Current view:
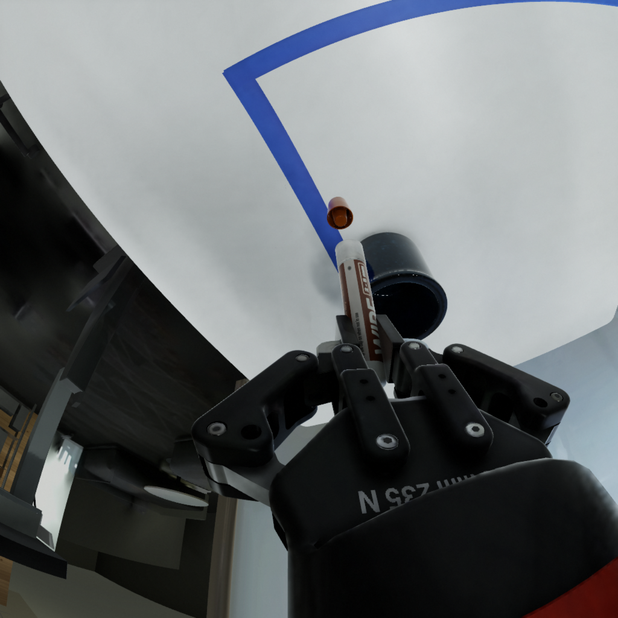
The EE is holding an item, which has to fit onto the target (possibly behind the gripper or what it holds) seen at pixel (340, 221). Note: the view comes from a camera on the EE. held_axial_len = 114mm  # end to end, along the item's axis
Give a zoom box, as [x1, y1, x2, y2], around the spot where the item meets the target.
[310, 180, 410, 280]
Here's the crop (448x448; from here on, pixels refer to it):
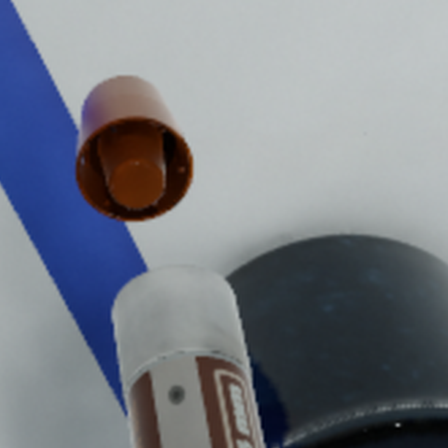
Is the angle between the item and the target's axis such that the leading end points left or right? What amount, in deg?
0 deg
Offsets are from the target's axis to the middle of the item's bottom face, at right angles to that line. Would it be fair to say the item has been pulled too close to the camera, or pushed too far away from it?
pushed
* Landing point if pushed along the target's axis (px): (160, 235)
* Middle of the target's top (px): (137, 186)
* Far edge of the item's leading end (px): (180, 346)
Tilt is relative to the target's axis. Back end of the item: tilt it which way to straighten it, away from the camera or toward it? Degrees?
Toward the camera, 16°
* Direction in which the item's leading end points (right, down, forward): [-0.05, -0.85, 0.53]
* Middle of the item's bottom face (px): (173, 306)
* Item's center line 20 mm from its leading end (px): (192, 413)
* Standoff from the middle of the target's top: 2.19 cm
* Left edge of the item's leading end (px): (112, 316)
